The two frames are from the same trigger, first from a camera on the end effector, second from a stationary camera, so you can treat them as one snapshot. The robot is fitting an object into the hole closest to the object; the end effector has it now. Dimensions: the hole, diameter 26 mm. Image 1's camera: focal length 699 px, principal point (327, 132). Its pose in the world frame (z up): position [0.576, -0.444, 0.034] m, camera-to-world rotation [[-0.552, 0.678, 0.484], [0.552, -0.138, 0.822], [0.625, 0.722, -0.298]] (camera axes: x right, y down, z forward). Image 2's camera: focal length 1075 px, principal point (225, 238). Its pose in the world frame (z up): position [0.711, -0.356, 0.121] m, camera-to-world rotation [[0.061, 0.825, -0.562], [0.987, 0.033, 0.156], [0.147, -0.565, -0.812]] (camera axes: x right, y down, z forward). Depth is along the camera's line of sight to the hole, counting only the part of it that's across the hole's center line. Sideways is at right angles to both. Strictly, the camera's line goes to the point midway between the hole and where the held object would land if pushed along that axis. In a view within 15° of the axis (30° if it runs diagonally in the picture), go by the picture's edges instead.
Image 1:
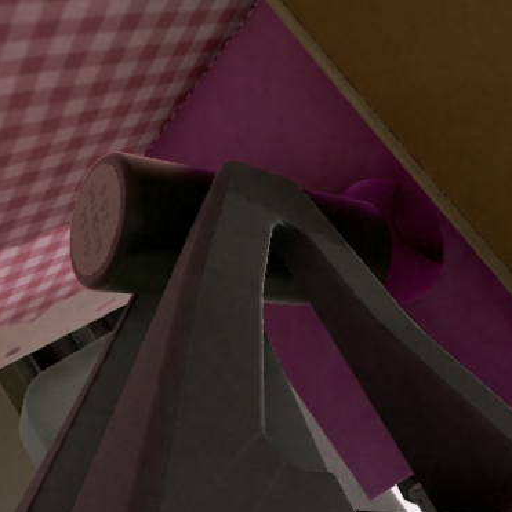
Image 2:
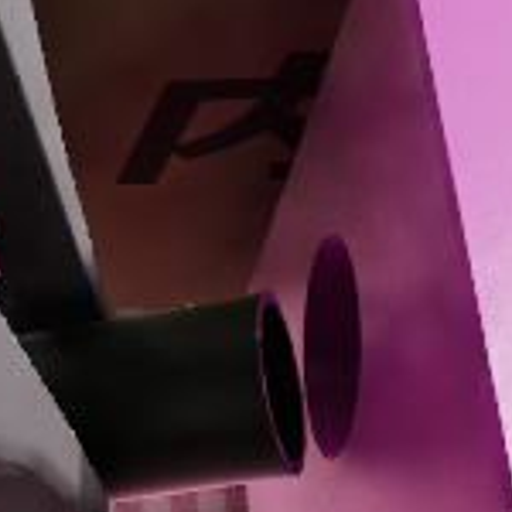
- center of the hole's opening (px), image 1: (383, 241)
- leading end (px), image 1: (353, 253)
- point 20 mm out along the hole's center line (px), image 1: (329, 271)
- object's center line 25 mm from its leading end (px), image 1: (249, 239)
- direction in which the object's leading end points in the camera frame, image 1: [0.75, 0.21, 0.63]
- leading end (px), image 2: (283, 381)
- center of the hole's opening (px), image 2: (328, 345)
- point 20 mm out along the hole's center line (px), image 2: (155, 342)
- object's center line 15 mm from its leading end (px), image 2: (159, 402)
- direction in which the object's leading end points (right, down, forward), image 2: [0.96, -0.19, -0.23]
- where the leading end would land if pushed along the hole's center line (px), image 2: (329, 382)
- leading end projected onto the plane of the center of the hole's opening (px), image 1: (366, 246)
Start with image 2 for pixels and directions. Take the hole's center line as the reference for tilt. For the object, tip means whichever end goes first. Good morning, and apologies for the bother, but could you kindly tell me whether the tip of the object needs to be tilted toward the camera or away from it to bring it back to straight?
Away
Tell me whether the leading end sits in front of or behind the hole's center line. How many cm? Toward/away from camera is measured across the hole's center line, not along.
0.02 cm in front
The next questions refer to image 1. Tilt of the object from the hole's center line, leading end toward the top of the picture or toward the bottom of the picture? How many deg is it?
25.2° down
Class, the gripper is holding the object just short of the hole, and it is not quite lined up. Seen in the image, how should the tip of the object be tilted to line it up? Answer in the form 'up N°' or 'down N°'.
up 25.2°
